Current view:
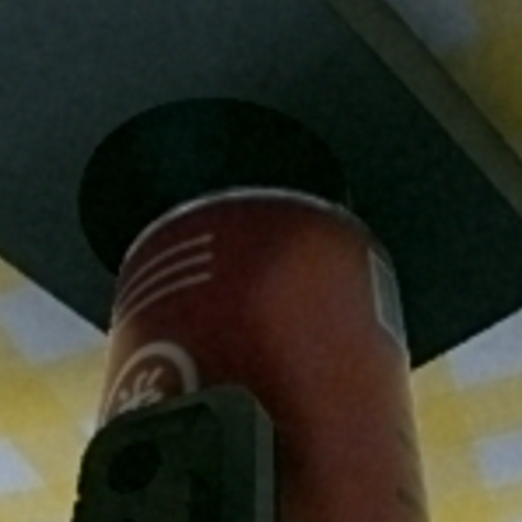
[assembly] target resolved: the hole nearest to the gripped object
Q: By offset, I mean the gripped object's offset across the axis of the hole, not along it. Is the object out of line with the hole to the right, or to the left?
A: right
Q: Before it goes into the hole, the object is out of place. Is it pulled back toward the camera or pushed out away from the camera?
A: Pushed out
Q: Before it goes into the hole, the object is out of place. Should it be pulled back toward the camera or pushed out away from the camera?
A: Pulled back
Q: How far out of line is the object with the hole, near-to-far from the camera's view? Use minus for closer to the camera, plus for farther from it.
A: +7.7 mm
